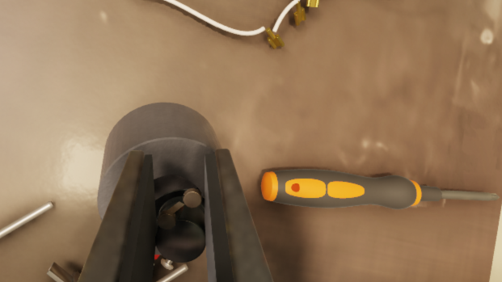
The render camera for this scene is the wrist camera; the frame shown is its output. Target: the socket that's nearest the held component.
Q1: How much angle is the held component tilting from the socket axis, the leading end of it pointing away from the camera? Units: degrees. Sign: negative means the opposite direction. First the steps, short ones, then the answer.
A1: Leading end at (183, 216)
20 mm back along its center line: (179, 254)
If it were straight, that would be at (191, 260)
The difference has a component of 6.9 px nearer to the camera
At about 2.7 px/mm, that's 6.9 / 2.7 = 2.6 mm
Its back end leans asin(2.6 / 20) = 7° that way, so its leading end points further from the camera
=> 7
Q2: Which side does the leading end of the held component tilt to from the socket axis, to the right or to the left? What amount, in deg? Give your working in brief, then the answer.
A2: Leading end at (183, 216)
20 mm back along its center line: (179, 254)
If it were straight, that would be at (191, 260)
The difference has a component of 10.3 px to the left
At about 3.53 px/mm, that's 10.3 / 3.53 = 2.9 mm
Its back end leans asin(2.9 / 20) = 8° that way, so its leading end points to the right
=> right, 8°
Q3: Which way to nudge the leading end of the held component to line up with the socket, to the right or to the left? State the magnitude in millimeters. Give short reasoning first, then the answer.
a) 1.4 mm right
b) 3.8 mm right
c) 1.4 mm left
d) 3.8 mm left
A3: Leading end at (183, 216), socket at (169, 201)
Gap along the axis ≈ 12.6 mm
Pushed straight in, it lands at (179, 195)
Its miss has a component of 10.6 px to the right
Scale that way ≈ 2.76 px/mm
Offset = 10.6 / 2.76 = 3.8 mm
=> d
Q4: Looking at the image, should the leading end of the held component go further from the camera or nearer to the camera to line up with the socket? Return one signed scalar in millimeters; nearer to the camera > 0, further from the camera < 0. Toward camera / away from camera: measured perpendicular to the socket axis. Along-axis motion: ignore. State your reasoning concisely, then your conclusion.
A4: Leading end at (183, 216), socket at (169, 201)
Gap along the axis ≈ 12.6 mm
Pushed straight in, it lands at (179, 195)
Its miss has a component of 4.0 px nearer to the camera
Scale that way ≈ 2.29 px/mm
Offset = 4.0 / 2.29 = 1.7 mm
=> -1.7
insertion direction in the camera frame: [-0.16, -0.39, 0.91]
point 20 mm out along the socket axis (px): (174, 237)
